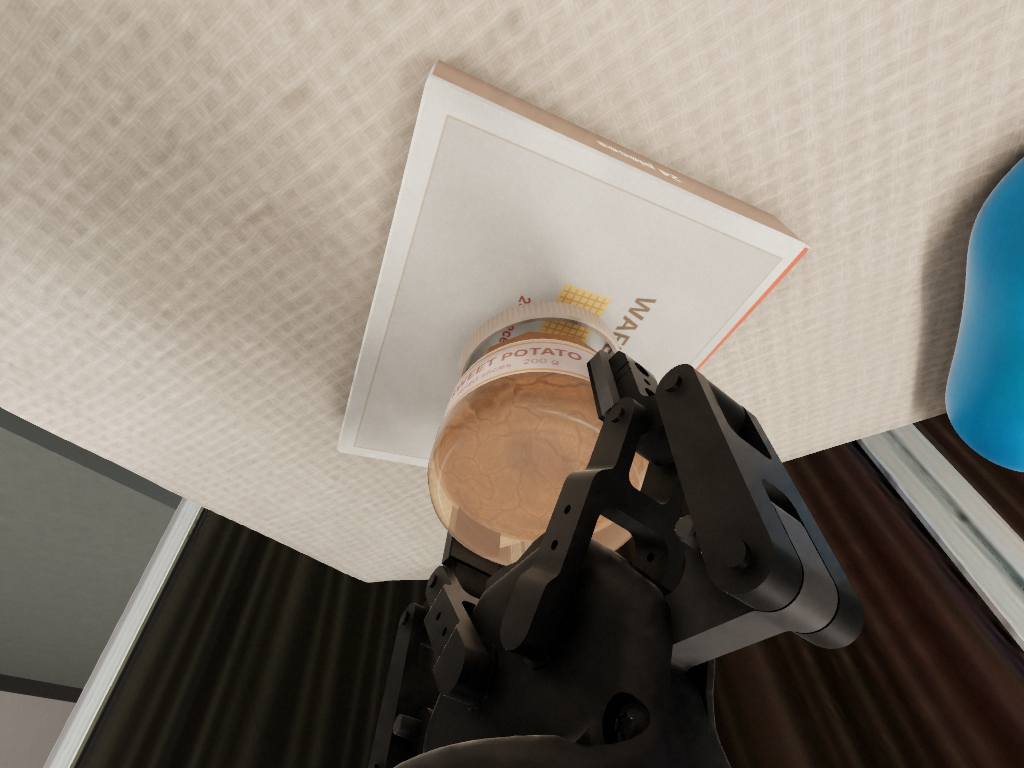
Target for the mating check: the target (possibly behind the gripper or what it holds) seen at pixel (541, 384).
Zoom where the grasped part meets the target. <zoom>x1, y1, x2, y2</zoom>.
<zoom>290, 300, 640, 650</zoom>
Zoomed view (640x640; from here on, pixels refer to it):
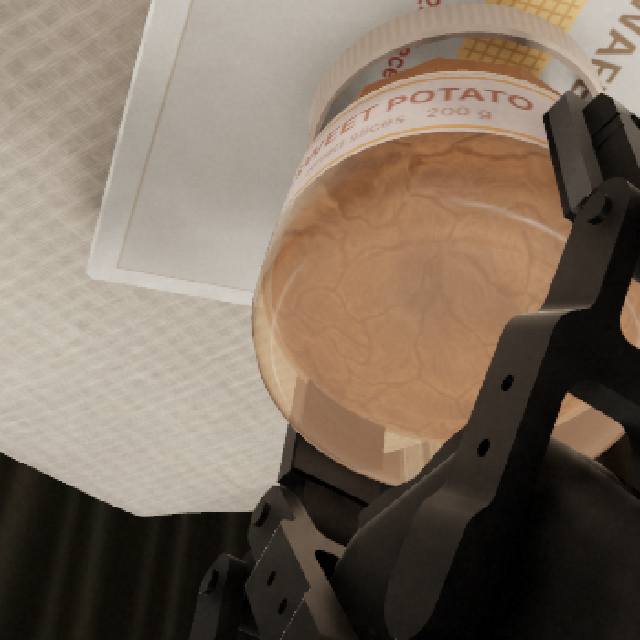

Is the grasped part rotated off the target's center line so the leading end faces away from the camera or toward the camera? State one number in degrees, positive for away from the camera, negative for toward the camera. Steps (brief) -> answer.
If it were straight, the grasped part would be seen about 47° from end-on
It's seen about 32° from end-on
Its rear end leans 47 - 32 = 15° toward the camera, so its leading end points away from the camera
=> 15

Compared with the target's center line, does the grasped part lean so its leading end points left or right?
Right

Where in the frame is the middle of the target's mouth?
[460, 154]

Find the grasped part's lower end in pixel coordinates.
[461, 192]

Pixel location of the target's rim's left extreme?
[319, 173]

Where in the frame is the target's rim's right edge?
[603, 134]

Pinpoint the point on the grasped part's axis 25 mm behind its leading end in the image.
[458, 249]

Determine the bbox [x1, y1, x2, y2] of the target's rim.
[316, 36, 602, 246]

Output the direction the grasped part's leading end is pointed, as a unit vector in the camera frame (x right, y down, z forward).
[0.09, -0.50, 0.86]

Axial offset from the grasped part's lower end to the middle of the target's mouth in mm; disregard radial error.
14.0 mm

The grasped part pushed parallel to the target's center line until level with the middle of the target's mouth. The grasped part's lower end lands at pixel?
[456, 154]
